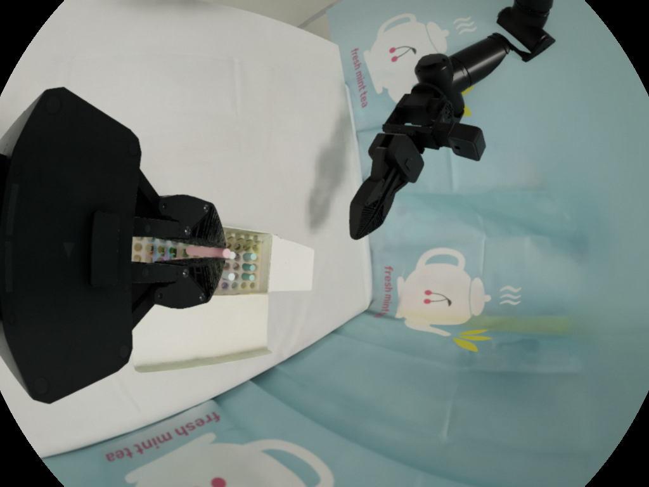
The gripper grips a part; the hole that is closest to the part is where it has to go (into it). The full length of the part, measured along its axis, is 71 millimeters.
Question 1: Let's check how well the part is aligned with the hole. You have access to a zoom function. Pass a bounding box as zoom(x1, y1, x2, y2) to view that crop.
zoom(120, 210, 220, 310)
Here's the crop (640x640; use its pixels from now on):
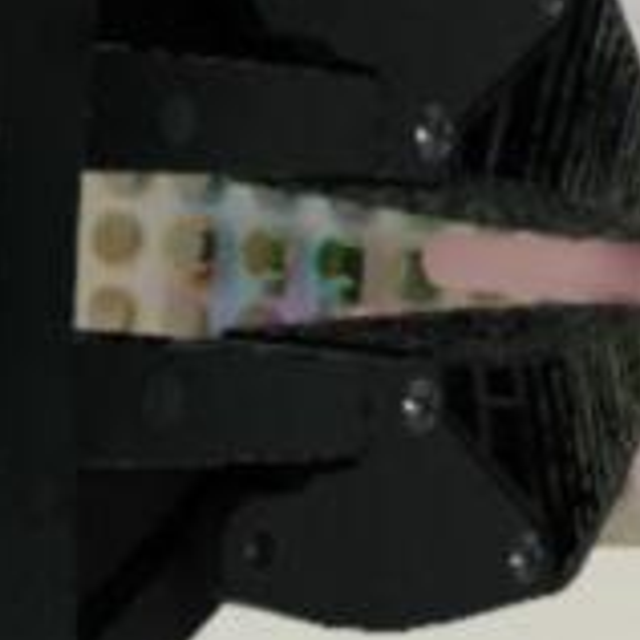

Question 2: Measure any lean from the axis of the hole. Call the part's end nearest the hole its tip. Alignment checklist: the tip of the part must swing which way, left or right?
right

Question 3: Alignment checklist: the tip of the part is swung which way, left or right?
left

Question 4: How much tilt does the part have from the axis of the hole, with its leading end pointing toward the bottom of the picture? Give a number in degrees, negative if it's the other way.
-0.3

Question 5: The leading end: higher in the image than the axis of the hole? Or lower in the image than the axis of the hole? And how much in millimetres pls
2.1 mm higher

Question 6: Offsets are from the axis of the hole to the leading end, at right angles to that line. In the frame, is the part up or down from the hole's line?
It's up from the line in the frame.
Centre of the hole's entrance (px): (413, 268)
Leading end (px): (445, 261)
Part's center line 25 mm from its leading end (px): (516, 266)
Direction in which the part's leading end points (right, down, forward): [-0.84, -0.01, 0.55]

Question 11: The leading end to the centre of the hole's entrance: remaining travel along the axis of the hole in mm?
Unclear when looking along the axis: about 13 to 42 mm. A look from the side would settle it.
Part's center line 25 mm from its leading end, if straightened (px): (491, 265)
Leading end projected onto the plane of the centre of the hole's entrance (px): (401, 256)
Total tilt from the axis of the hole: 9.2°
